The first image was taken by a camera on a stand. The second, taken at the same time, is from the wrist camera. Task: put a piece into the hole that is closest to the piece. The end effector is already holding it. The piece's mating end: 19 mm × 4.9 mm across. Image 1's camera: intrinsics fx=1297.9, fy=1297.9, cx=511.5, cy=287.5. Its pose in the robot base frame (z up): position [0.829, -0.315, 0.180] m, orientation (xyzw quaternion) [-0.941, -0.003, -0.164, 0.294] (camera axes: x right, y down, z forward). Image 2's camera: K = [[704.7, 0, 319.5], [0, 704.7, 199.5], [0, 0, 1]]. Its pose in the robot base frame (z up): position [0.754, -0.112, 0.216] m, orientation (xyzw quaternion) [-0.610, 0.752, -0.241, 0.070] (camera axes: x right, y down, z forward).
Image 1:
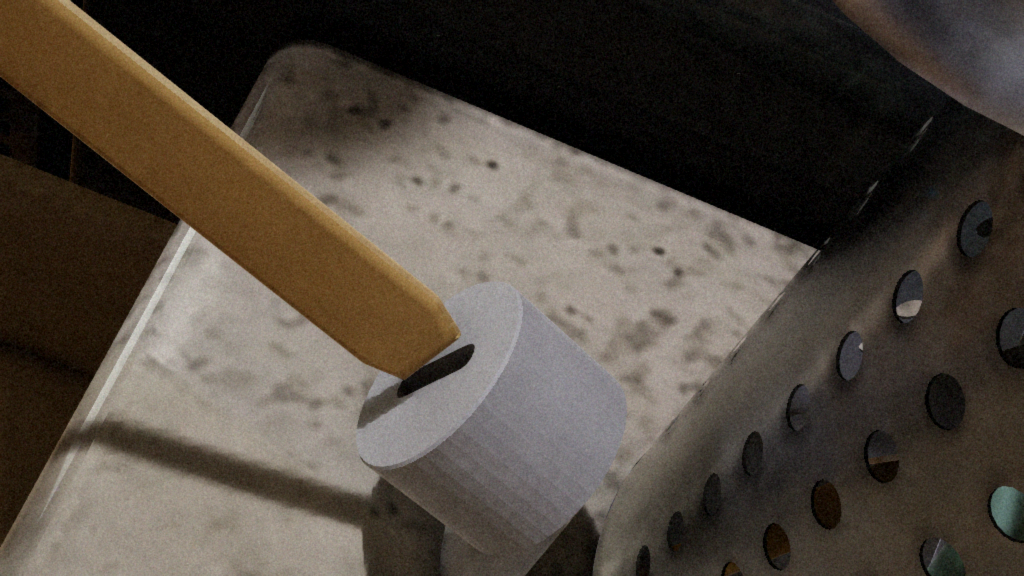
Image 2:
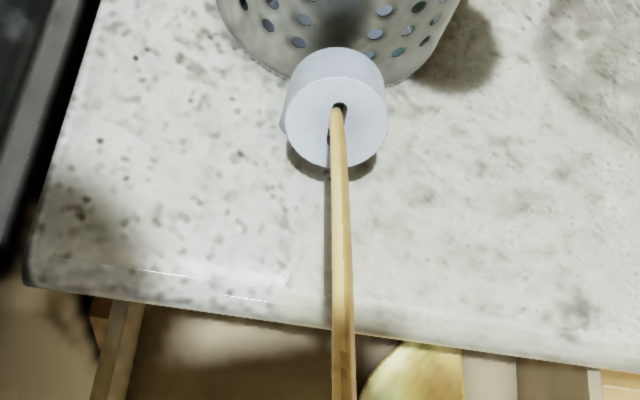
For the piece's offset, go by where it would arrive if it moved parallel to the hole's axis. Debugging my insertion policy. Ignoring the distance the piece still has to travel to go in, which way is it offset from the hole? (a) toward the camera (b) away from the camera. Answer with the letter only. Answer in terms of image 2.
a
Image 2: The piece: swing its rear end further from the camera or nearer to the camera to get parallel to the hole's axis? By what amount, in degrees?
0 degrees
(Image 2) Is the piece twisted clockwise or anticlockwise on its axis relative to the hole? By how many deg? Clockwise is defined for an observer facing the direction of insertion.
16 degrees anticlockwise
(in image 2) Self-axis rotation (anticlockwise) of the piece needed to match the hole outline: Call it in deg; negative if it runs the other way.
-16
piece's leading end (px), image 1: (433, 356)
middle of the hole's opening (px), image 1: (435, 370)
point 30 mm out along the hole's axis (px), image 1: (309, 266)
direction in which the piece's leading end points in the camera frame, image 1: [0.68, 0.61, 0.42]
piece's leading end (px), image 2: (337, 123)
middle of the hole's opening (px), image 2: (336, 125)
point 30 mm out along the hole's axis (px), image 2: (336, 166)
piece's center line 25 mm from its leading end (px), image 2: (337, 157)
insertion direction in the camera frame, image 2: [0.02, -0.57, 0.82]
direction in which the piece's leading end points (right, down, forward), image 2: [0.02, -0.58, 0.82]
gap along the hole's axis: 2.9 mm
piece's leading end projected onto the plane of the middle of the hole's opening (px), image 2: (337, 119)
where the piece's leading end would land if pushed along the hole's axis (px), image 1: (444, 366)
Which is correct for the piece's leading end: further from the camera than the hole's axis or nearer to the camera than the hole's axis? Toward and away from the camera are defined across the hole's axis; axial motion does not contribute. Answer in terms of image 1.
nearer
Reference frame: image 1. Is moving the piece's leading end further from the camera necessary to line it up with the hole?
yes
